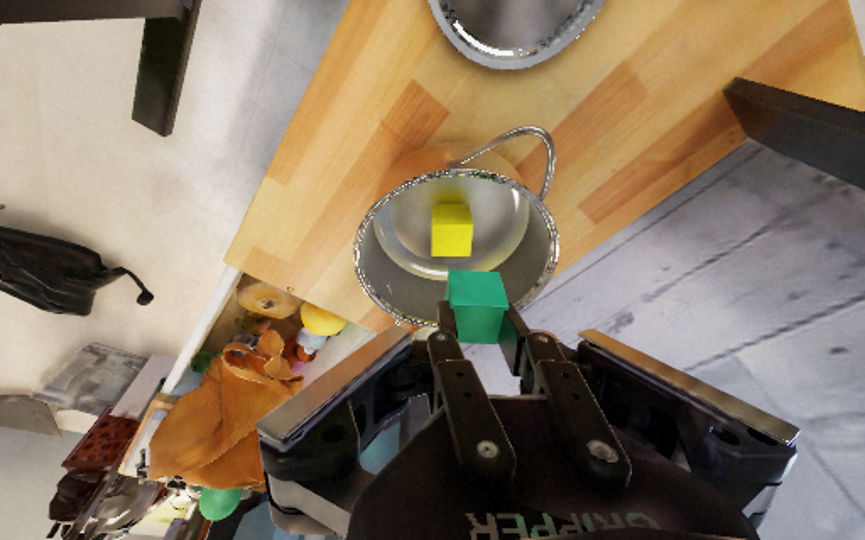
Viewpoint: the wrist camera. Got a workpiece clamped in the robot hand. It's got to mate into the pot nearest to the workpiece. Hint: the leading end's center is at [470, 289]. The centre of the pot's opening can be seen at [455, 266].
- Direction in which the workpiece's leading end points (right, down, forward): [0.00, -0.60, 0.80]
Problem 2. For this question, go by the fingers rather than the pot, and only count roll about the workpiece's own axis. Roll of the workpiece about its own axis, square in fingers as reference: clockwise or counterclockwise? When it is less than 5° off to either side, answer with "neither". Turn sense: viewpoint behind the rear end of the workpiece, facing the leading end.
neither
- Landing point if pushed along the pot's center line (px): [467, 266]
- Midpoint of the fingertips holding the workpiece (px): [474, 314]
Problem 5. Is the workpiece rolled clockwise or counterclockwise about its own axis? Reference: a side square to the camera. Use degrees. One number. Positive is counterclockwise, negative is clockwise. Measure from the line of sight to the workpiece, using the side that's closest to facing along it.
-15
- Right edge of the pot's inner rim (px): [551, 254]
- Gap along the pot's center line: 2.1 cm
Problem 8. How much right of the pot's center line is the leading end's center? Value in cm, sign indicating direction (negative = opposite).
+0.8
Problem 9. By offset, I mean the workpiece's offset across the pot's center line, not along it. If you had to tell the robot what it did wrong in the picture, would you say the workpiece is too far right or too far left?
I'd say it's too far right.
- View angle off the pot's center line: 40°
